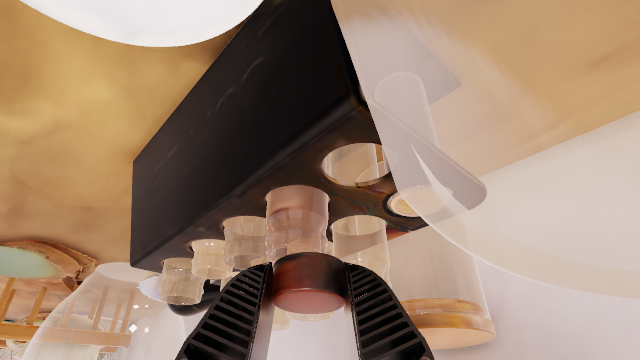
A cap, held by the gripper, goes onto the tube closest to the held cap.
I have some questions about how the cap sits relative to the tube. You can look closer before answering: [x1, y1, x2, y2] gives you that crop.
[250, 180, 400, 330]
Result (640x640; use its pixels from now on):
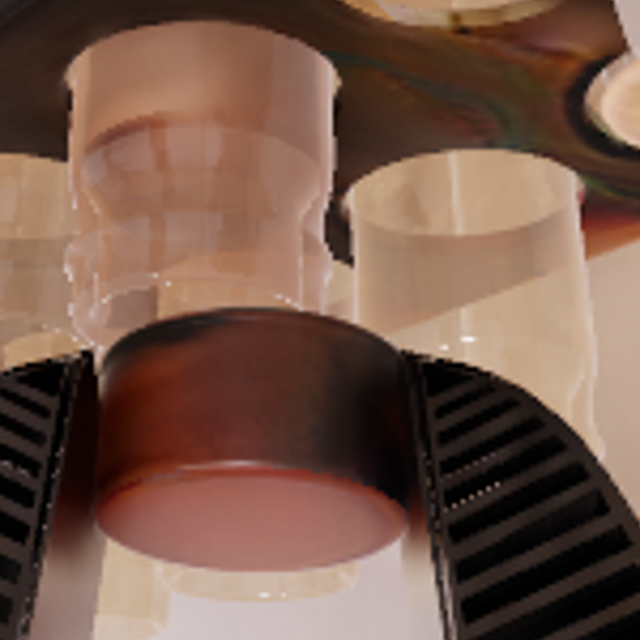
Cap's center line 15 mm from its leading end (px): [251, 527]
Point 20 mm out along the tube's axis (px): [193, 529]
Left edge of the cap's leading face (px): [99, 370]
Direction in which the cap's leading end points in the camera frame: [0.01, -0.79, 0.61]
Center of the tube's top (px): [197, 326]
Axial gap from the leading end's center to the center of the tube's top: 5.7 mm
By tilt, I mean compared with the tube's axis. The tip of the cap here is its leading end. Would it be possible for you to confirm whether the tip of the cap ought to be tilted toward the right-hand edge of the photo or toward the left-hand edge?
It ought to be tilted toward the left-hand edge.
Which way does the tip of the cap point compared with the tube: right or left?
Right
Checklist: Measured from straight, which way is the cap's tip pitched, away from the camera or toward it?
The tip is pitched 5° away from the camera.
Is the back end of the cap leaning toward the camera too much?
Yes
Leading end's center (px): [256, 375]
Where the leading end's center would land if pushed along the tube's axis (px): [256, 320]
